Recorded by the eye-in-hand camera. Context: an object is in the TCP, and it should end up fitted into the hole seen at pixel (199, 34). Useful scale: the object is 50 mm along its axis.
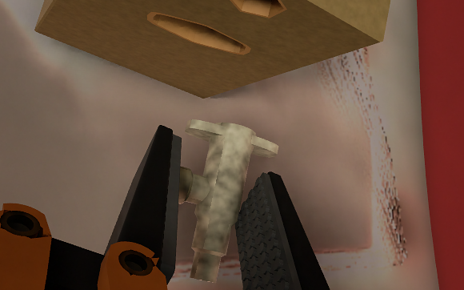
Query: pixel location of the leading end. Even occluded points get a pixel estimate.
(234, 130)

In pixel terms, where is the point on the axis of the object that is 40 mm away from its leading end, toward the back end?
(209, 249)

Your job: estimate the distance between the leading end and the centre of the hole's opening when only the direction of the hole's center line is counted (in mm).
30.6 mm

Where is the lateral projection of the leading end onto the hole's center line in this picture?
(177, 117)

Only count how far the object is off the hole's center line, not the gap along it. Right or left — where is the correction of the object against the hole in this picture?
Left

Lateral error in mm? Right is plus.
19.4 mm

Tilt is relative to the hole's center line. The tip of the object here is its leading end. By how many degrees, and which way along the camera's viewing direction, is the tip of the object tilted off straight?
4° away from the camera

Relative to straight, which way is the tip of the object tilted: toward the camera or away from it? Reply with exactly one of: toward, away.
away
